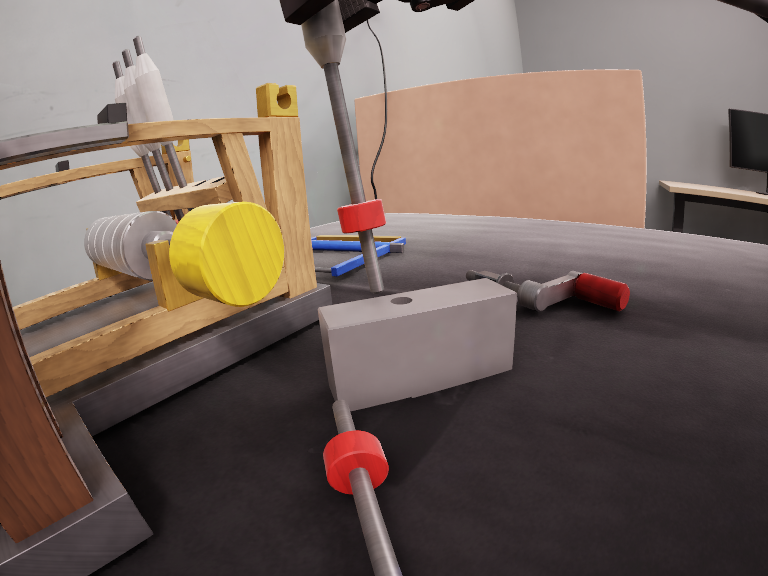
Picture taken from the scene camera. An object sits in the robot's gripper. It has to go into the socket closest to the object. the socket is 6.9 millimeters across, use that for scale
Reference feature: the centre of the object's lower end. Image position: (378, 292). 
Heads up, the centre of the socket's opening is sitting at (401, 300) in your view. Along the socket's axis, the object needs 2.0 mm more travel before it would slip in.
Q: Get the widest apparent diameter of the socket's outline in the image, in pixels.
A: 22

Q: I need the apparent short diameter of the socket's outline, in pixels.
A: 8

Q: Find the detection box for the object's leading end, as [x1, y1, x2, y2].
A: [371, 290, 384, 295]

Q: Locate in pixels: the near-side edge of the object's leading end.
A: (377, 294)

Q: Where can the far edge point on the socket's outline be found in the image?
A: (400, 297)

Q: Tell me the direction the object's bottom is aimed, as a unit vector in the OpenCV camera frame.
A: [0.20, 0.95, 0.26]

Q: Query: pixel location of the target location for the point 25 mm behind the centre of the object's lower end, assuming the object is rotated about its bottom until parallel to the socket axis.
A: (371, 214)

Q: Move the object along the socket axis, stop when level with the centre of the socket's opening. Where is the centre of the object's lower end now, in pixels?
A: (378, 298)

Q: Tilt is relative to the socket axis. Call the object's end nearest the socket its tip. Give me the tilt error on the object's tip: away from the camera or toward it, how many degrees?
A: Toward the camera, 3°

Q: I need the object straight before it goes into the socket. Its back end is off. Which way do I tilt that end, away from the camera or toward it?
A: Toward the camera.

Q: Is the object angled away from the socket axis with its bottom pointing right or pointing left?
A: Right

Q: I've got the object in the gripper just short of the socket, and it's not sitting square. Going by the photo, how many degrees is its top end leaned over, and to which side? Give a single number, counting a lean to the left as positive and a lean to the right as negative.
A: 7°

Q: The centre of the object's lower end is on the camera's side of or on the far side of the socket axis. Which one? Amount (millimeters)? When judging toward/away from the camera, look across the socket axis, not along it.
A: 3.6 mm to the far side
